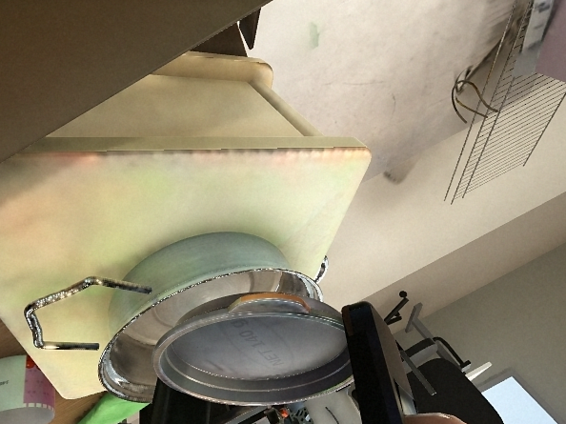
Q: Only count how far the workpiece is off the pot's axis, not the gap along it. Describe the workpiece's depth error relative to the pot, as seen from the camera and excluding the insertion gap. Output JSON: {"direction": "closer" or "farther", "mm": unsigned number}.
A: {"direction": "closer", "mm": 31}

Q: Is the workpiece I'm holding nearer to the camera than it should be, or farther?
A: It's nearer than it should be.

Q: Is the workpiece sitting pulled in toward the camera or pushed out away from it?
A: Pulled in toward the camera, 31 mm.

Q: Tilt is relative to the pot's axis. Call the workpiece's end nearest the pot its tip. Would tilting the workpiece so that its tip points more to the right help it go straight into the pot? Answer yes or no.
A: no

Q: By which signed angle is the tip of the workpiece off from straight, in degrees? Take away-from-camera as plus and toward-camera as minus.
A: +5°

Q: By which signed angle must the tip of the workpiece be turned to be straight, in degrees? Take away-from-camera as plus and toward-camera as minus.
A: -5°

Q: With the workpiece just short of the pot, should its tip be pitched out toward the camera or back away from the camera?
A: Out toward the camera

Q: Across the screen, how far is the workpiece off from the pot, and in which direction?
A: 13 mm to the right

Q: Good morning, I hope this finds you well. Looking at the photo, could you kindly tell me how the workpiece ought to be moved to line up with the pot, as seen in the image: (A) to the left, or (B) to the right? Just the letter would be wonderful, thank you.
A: A

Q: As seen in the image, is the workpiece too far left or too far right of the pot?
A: Too far right
